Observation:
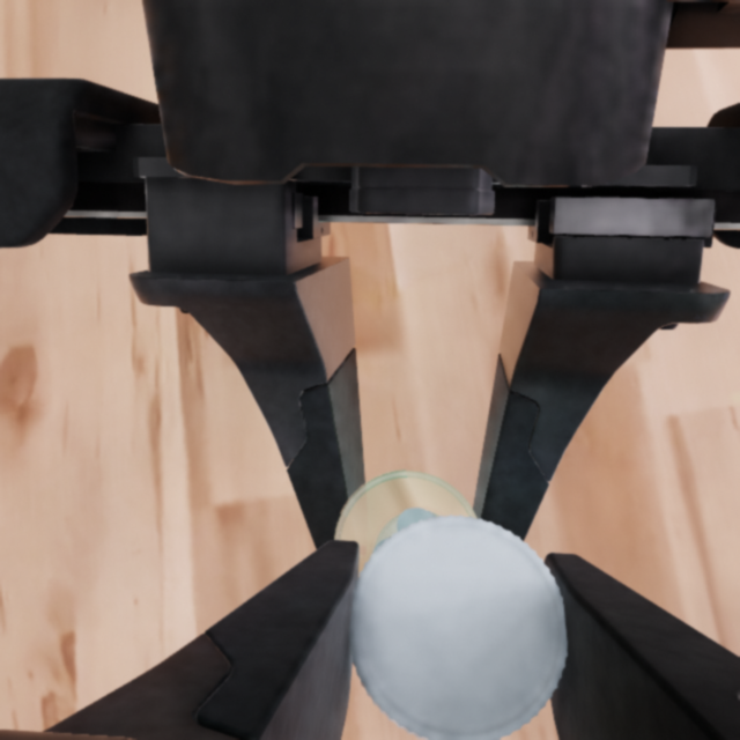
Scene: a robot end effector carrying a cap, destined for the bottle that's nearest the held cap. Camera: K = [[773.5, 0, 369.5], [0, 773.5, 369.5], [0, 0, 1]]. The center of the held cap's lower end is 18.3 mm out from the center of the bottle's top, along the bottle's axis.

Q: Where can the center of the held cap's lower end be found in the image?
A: [453, 630]
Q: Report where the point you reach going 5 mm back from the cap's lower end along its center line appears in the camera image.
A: [456, 624]
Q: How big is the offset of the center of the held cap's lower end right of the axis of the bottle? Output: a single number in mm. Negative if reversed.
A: 6.2
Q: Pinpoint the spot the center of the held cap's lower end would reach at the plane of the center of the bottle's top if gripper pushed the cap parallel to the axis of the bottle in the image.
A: [450, 622]
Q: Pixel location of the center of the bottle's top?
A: [407, 545]
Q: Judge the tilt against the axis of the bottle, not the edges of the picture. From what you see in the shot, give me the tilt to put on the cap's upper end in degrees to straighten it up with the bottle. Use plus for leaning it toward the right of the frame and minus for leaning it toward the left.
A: -4°
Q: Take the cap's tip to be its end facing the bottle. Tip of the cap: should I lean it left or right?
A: Right.
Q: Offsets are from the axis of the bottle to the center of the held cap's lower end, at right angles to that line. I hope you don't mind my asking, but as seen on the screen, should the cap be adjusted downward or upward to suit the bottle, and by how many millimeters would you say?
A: Upward, 11.2 mm
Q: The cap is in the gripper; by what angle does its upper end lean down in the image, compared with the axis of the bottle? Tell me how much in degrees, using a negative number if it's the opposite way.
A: -11
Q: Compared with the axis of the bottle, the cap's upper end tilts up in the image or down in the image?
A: Up
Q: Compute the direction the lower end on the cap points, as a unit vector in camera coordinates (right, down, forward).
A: [0.02, 0.44, 0.90]
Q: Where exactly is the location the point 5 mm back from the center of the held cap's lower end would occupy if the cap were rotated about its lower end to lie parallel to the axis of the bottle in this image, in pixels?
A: [454, 632]
